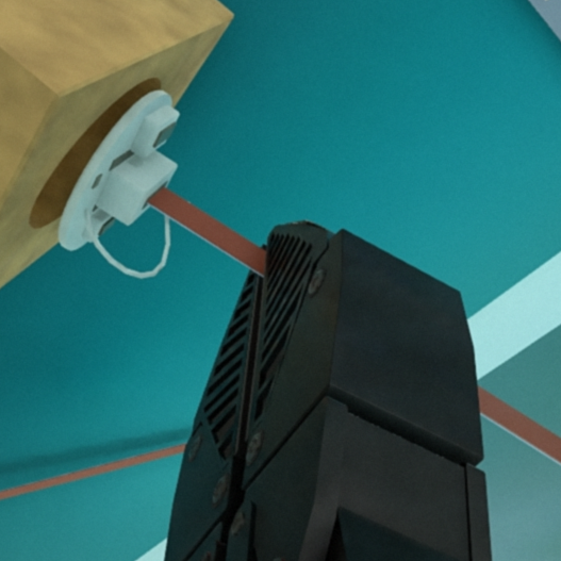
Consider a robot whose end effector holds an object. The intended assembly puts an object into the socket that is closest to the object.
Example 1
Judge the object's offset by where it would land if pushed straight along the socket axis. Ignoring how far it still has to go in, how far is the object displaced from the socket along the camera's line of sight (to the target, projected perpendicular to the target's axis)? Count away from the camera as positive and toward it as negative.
+2.3 mm
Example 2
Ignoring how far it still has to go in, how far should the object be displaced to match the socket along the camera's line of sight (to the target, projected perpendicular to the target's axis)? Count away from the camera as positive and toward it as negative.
-2.3 mm
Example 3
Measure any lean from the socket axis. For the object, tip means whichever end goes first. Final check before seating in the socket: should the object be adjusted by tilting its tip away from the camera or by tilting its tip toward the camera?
It should be adjusted by tilting its tip 3° toward the camera.
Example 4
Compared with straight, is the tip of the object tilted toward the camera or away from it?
The tip is tilted 3° away from the camera.
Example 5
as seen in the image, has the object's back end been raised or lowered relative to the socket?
it's been raised.
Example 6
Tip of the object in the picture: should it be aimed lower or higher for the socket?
higher
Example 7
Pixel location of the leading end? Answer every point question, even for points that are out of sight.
(113, 168)
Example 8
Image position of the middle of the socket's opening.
(98, 154)
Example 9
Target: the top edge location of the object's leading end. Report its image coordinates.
(163, 92)
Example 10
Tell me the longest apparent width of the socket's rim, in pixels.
195
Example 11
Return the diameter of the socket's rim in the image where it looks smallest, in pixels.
43
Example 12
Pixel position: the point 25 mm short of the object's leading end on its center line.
(205, 226)
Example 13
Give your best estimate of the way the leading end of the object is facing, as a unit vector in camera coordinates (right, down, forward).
[-0.84, -0.54, -0.03]
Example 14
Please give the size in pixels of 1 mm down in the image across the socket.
4.5
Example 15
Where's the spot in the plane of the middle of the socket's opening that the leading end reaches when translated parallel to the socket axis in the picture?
(99, 156)
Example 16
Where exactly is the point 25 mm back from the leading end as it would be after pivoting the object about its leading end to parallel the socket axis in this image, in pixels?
(198, 237)
